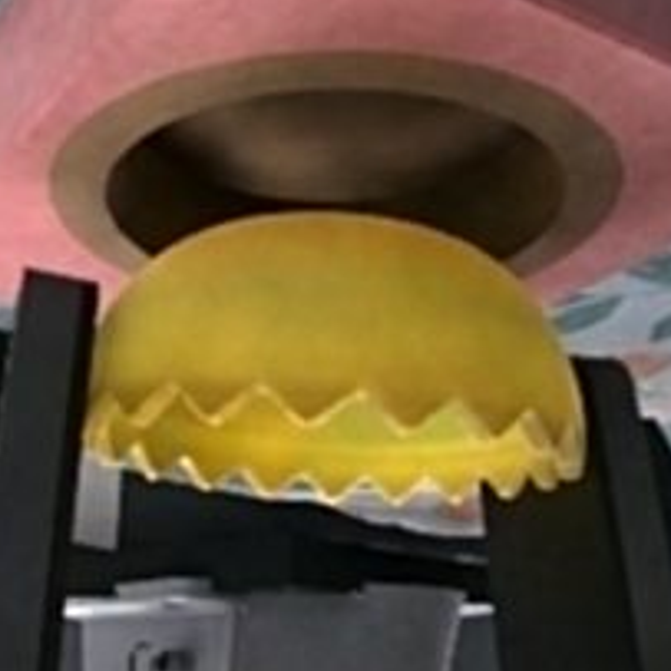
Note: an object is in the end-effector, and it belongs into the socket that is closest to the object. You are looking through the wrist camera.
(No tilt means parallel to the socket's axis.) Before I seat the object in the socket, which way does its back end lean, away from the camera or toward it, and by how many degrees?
Away from the camera, by 4 degrees.

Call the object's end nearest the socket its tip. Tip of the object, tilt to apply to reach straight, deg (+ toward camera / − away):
-4°

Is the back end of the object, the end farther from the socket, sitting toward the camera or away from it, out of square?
Away from it

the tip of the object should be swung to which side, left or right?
left

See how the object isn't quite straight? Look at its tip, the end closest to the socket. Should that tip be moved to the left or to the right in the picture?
Left
